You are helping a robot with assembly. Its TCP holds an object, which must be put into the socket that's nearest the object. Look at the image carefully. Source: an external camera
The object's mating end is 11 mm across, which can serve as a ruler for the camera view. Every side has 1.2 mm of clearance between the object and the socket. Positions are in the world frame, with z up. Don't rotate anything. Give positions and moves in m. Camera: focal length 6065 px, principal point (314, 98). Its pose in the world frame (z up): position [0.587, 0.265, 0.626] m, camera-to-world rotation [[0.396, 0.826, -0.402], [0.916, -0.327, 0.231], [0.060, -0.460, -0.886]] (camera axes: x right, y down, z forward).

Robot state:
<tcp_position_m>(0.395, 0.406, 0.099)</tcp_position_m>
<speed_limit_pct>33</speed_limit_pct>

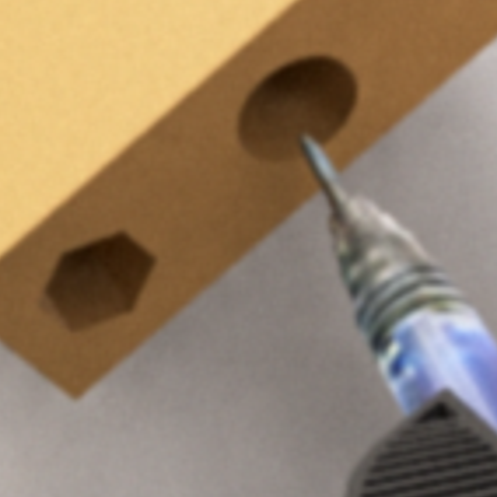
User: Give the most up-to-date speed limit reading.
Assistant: 33%
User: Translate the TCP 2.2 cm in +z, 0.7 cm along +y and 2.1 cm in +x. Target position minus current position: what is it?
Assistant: (0.021, 0.007, 0.022)
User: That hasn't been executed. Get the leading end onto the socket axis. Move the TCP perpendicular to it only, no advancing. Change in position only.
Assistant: (-0.001, 0.001, 0.002)
